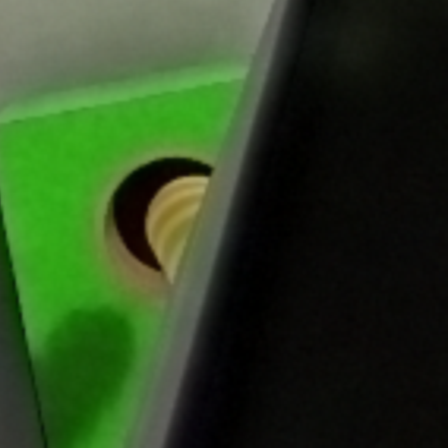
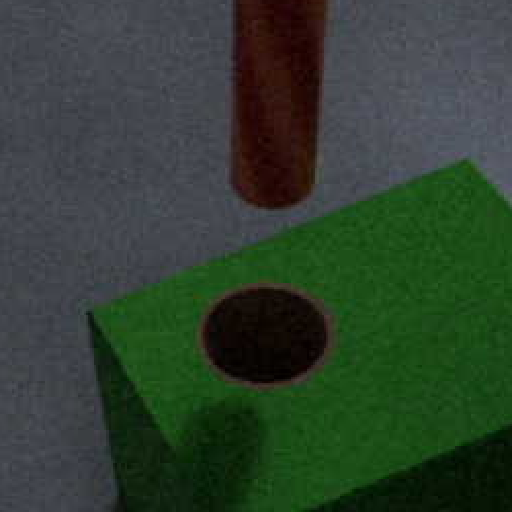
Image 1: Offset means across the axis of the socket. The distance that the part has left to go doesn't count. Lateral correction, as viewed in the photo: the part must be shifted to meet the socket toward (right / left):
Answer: Left
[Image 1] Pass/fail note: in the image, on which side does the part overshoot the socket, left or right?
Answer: Right
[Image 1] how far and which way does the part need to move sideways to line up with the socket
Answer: 2.1 mm left
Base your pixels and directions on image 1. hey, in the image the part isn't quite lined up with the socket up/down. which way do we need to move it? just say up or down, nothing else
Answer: down
